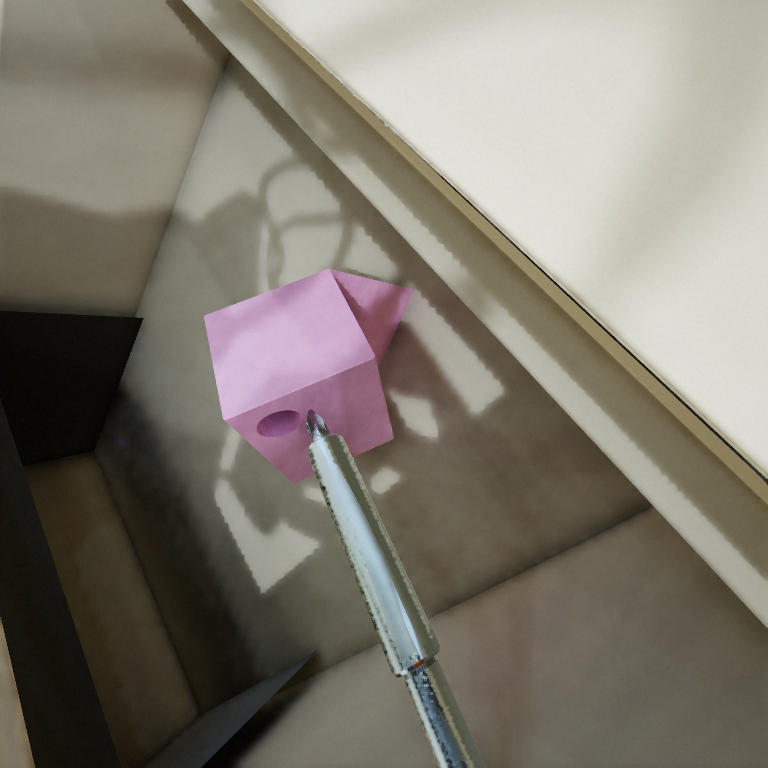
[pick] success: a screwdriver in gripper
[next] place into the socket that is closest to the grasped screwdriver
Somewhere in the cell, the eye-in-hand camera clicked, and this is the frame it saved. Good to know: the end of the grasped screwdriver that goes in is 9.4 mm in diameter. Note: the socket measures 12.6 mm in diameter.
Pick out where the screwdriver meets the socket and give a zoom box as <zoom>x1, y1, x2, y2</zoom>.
<zoom>180, 310, 440, 570</zoom>
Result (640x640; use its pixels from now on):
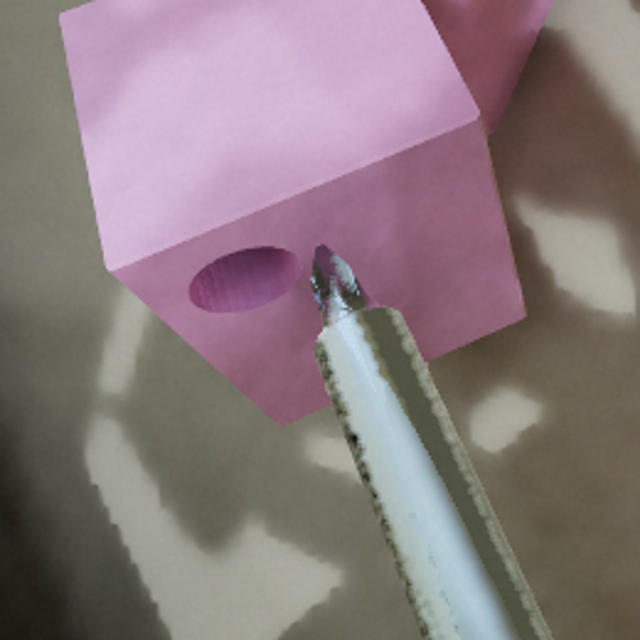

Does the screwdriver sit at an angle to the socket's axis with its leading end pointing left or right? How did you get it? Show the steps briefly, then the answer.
Leading end at [320, 247]
30 mm back along its center line: [432, 508]
If it were straight, that would be at [416, 517]
The difference has a component of 17.4 px right
At about 11.65 px/mm, that's 17.4 / 11.65 = 1.5 mm
Its back end leans asin(1.5 / 30) = 3° that way, so its leading end points left
=> Left

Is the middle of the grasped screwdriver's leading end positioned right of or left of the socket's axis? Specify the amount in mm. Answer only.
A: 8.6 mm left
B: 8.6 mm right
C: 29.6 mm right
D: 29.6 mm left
B

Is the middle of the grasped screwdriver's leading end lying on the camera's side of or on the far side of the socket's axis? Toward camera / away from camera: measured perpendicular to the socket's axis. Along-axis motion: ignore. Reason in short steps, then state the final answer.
Leading end at [320, 247], socket at [246, 281]
Gap along the axis ≈ 3.9 mm
Pushed straight in, it lands at [310, 218]
Its miss has a component of 40.0 px towards the camera
Scale that way ≈ 5.01 px/mm
Offset = 40.0 / 5.01 = 8.0 mm
=> Camera's side
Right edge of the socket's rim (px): [301, 263]
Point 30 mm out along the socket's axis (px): [320, 537]
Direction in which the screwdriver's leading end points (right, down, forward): [-0.44, -0.72, 0.53]
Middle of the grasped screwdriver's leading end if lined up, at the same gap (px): [254, 309]
